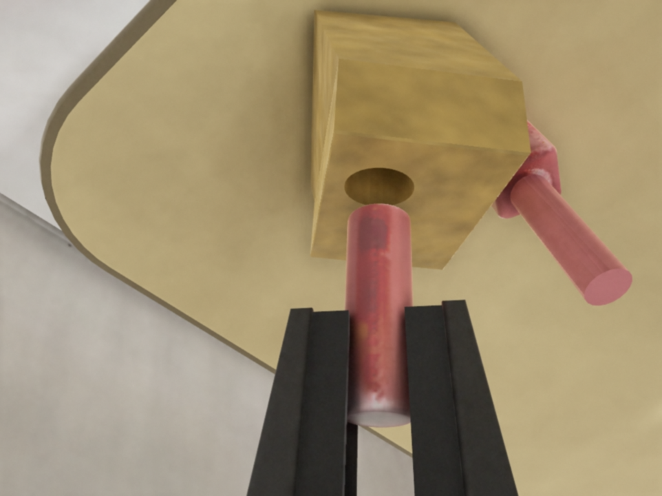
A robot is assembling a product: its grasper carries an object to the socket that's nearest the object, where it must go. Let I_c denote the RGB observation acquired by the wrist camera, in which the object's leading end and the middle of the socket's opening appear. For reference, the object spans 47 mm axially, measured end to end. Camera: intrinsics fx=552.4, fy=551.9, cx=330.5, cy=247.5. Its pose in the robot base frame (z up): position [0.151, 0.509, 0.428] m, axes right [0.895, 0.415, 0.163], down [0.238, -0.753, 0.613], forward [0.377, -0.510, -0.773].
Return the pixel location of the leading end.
[378, 217]

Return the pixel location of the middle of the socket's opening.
[379, 188]

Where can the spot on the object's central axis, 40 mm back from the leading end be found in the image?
[379, 383]

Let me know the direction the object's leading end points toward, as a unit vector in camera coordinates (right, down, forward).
[0.04, -0.86, 0.51]

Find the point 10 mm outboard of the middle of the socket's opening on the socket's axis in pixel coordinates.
[378, 223]

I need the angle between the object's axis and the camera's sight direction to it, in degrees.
56 degrees

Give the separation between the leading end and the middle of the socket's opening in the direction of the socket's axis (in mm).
9 mm

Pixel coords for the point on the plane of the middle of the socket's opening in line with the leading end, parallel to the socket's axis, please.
[379, 184]

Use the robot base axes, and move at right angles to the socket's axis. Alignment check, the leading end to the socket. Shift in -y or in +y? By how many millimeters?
-y, 1 mm

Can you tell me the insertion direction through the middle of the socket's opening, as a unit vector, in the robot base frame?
[0.00, 0.48, -0.88]

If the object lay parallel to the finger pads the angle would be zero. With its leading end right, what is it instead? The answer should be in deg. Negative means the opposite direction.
+1

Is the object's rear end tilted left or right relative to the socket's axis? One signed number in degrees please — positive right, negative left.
+1

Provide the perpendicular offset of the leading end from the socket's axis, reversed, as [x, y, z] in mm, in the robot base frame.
[0.7, -1.3, -0.7]

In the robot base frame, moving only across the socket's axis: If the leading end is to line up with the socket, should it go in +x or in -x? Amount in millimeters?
+x, 1 mm

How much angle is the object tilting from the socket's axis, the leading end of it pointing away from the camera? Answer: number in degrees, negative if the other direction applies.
+5

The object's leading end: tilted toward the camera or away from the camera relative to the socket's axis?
Away

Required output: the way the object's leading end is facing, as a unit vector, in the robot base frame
[0.02, 0.41, -0.91]

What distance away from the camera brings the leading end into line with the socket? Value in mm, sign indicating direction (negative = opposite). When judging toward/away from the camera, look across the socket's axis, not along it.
+2

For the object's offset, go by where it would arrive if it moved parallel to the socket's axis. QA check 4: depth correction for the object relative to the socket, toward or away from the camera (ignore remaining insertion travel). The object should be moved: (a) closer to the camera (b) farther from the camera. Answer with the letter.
b

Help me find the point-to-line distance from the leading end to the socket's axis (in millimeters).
2 mm
